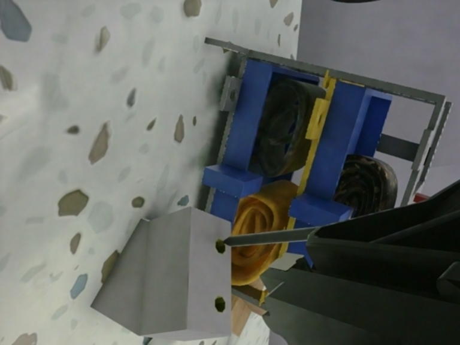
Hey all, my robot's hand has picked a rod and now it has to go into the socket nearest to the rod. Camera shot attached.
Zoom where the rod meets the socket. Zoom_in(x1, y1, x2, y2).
zoom_in(180, 200, 280, 300)
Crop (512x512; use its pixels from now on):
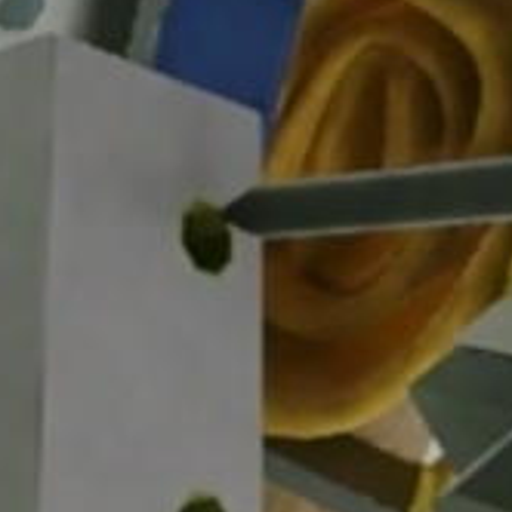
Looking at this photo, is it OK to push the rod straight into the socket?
Not yet. Tilt the rod's tail end 6 deg toward the top of the picture and 16 deg further from the camera, pivoting on its leading end. Move the rod 2 mm toward the bottom of the picture. Then push it straight in.
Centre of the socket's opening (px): [207, 237]
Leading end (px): [227, 214]
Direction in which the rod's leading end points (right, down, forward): [-0.58, 0.17, 0.79]
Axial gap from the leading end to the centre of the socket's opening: 4 mm
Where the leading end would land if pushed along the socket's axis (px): [204, 220]
